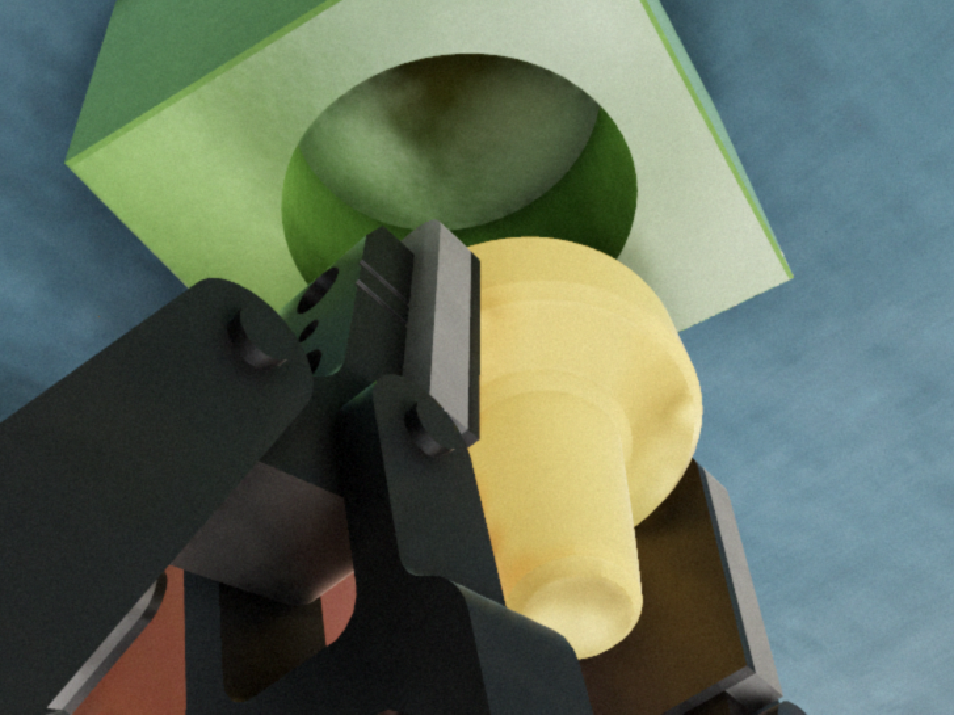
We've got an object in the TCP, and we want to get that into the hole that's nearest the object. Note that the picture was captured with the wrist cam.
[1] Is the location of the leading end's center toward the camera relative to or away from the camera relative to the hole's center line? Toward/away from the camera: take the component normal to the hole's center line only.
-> Away

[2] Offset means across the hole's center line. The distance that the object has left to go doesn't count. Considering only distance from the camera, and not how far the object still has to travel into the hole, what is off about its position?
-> It is too far from the camera

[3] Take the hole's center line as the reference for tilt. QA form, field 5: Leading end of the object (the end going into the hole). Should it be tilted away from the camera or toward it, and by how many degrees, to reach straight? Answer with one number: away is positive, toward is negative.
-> -10°

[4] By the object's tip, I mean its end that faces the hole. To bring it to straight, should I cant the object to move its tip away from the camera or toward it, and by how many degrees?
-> Tip toward the camera, 10°
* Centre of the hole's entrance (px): (460, 214)
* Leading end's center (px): (520, 377)
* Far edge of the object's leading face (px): (537, 501)
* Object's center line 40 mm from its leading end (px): (554, 590)
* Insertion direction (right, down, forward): [-0.07, -0.65, 0.76]
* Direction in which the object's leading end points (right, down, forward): [-0.04, -0.52, 0.85]
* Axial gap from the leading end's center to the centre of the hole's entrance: 7.2 mm
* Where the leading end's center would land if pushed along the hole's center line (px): (514, 341)
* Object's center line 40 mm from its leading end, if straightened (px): (562, 633)
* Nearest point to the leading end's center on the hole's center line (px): (465, 249)
